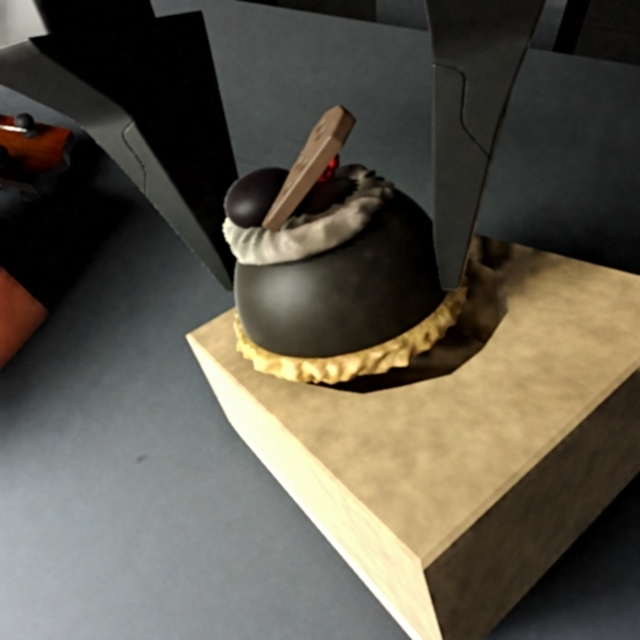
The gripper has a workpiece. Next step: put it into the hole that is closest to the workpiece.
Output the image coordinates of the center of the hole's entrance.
(384, 309)
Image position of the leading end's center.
(349, 308)
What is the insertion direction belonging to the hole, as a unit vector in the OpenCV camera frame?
[0.26, 0.80, 0.54]
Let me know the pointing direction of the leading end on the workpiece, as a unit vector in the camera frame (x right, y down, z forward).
[0.26, 0.79, 0.55]
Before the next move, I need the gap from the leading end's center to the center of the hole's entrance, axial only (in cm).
0.26 cm
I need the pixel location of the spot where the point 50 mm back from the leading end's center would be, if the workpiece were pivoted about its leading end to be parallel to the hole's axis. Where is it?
(299, 130)
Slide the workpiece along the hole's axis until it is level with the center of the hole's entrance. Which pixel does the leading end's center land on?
(351, 316)
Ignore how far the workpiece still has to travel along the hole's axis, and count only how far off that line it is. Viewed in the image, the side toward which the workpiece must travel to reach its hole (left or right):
Right
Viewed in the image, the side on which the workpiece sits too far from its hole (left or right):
Left
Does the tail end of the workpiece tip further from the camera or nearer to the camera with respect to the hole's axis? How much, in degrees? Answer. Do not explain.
Nearer, 1°
